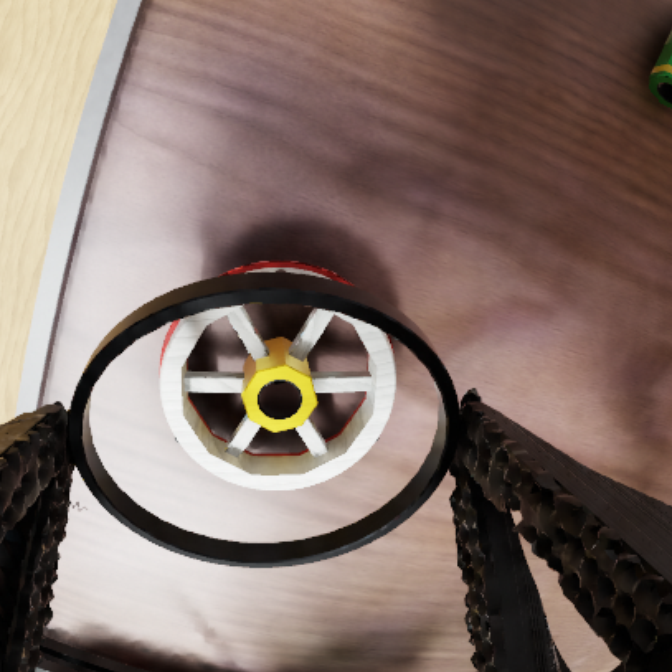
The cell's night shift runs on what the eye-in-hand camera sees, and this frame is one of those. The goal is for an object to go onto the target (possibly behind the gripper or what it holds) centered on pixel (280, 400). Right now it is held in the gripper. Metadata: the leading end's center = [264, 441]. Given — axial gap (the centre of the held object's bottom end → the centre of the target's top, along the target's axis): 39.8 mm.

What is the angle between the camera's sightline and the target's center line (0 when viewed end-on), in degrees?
25

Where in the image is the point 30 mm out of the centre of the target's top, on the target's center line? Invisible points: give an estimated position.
[285, 458]

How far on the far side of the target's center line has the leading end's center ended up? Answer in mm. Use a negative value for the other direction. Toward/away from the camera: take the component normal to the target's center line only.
-9.9

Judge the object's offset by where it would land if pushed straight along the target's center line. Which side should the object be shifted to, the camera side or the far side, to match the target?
The far side, 9.9 mm.

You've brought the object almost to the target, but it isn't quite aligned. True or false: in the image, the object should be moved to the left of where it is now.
False

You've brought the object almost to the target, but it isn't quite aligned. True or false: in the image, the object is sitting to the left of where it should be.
True

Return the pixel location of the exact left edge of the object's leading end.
[81, 442]

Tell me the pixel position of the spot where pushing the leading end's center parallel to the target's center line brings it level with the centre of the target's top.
[263, 367]

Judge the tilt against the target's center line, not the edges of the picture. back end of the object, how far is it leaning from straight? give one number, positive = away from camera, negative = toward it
+15°

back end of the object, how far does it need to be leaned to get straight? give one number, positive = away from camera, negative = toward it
-15°

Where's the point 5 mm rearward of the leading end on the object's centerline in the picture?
[264, 460]
